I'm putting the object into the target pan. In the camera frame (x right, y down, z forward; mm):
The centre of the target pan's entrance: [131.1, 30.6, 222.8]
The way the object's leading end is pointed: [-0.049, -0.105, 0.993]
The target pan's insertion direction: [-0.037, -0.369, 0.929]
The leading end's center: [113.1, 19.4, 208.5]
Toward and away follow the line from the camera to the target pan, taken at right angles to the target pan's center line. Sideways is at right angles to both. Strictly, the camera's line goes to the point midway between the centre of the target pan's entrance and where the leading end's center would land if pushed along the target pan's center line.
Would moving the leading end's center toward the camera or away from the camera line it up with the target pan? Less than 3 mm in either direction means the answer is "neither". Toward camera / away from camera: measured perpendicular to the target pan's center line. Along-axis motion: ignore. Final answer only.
Away
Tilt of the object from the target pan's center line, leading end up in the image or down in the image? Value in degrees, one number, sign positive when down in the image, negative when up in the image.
13
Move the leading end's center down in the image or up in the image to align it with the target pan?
Down
